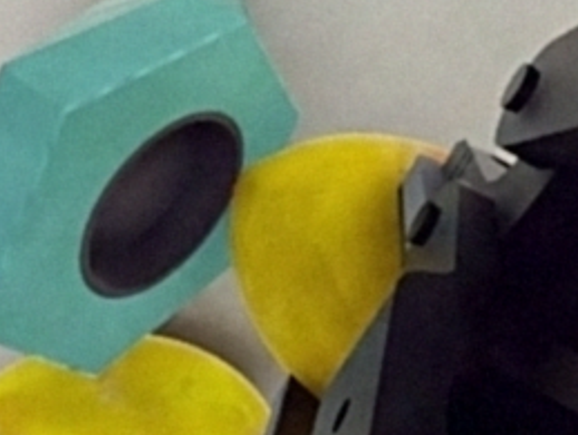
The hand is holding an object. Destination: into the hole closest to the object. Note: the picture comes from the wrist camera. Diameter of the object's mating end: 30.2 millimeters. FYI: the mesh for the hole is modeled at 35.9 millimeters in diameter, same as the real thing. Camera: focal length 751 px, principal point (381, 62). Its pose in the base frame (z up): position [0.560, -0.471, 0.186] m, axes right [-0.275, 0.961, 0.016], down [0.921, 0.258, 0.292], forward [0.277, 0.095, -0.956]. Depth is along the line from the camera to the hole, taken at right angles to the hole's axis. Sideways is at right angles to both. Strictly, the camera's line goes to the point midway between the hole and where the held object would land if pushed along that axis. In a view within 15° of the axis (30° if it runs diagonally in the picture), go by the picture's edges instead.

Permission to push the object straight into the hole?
Not yet. Swing the object's back end 6° nearer to the camera, pivoting on its leading end. Shift the object 11.9 mm toward the bottom of the picture and 7.3 mm nearer to the camera. Then push it straight in.

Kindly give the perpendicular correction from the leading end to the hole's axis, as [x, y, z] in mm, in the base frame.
[5.4, -7.1, 10.8]

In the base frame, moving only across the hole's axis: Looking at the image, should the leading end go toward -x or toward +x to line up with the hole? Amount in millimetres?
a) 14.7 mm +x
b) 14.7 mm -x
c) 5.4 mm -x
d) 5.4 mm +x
d

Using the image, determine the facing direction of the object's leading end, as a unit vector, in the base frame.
[-0.11, -0.88, -0.46]

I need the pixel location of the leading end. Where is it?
(242, 176)

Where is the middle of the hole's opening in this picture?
(170, 204)

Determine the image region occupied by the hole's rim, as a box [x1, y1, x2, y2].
[88, 119, 237, 289]

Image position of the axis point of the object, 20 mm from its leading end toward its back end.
(322, 230)

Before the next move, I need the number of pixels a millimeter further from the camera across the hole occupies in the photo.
2.9

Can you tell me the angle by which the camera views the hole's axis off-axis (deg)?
58

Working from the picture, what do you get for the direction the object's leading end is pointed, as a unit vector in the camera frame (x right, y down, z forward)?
[-0.82, -0.46, 0.33]

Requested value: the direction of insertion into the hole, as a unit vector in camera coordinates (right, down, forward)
[-0.81, -0.42, 0.41]

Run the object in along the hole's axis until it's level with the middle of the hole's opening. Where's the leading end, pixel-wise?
(223, 164)

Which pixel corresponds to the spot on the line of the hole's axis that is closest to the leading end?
(188, 218)
